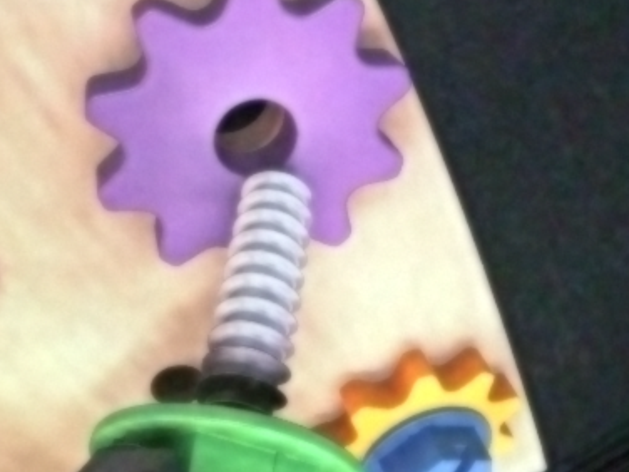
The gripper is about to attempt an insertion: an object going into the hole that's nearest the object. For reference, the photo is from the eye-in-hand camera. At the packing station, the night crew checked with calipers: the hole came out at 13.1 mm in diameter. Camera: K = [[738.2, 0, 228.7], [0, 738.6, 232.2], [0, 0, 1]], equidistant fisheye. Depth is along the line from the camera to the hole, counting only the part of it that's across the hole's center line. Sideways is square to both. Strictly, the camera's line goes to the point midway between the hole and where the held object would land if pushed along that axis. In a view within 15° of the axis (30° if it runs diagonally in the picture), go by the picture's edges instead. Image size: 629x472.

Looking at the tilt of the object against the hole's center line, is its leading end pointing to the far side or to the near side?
Near side
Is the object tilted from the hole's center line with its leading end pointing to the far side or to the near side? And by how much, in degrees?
Near side, 7°
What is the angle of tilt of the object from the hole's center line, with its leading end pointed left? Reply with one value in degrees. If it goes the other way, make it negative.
-25
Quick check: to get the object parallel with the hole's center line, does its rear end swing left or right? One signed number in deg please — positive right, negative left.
25
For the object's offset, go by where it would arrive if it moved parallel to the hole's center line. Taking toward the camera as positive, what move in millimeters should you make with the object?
8 mm
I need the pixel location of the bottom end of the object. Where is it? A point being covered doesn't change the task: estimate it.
(276, 193)
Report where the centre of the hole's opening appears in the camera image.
(256, 138)
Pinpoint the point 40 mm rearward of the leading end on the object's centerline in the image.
(234, 419)
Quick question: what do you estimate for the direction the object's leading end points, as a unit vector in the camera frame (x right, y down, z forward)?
[0.17, -0.74, 0.65]
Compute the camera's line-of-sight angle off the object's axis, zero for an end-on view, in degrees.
46°
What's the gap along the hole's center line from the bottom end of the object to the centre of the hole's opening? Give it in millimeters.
4 mm
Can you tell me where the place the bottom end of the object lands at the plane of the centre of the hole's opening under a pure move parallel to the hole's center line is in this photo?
(271, 182)
